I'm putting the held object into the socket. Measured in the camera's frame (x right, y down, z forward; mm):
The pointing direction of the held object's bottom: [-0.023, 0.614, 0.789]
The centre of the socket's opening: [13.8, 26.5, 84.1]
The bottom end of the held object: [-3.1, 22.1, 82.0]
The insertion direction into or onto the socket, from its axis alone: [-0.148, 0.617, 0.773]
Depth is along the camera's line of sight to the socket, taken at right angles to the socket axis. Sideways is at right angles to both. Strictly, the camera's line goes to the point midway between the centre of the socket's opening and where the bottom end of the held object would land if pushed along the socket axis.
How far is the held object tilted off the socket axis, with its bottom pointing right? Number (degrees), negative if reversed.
6
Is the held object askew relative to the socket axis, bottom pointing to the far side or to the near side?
far side
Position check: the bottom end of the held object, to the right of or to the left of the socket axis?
left
